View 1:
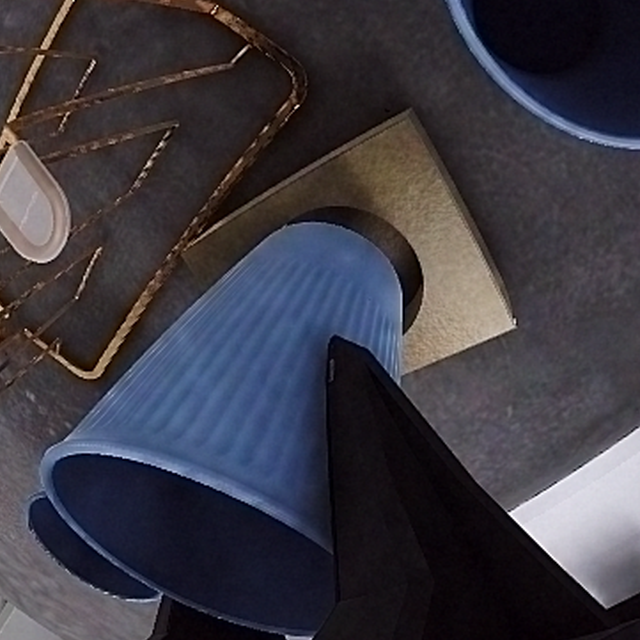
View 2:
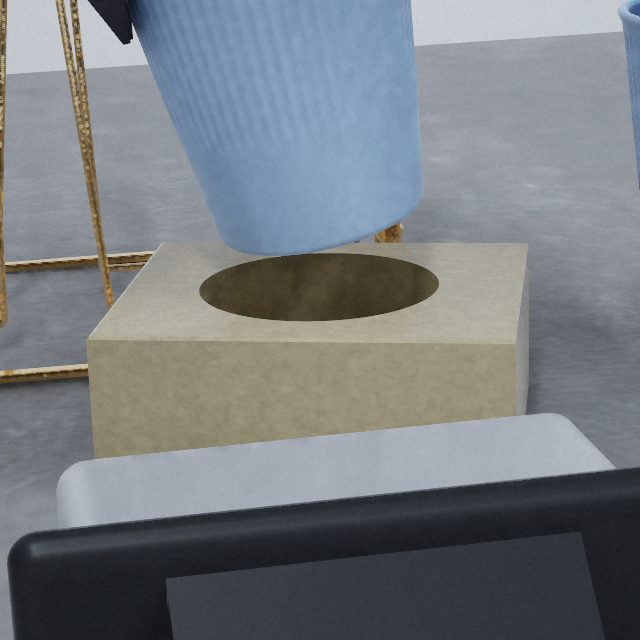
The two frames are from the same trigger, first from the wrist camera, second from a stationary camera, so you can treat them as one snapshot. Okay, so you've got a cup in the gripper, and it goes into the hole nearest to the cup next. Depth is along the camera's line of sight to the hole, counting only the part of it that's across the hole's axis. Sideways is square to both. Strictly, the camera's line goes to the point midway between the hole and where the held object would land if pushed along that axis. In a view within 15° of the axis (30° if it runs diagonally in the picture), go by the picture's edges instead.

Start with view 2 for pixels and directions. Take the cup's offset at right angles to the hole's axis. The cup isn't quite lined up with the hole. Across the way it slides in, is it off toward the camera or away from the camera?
away

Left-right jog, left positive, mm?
1.4 mm

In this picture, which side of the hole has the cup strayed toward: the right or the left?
It has strayed toward the right.

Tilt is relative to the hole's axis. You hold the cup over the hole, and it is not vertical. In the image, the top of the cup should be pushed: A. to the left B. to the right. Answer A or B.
B

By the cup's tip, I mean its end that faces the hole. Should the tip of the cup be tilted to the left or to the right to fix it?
The tip should be tilted to the left.

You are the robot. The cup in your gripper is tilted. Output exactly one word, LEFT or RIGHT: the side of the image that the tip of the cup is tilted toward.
RIGHT

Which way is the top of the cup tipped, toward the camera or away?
toward
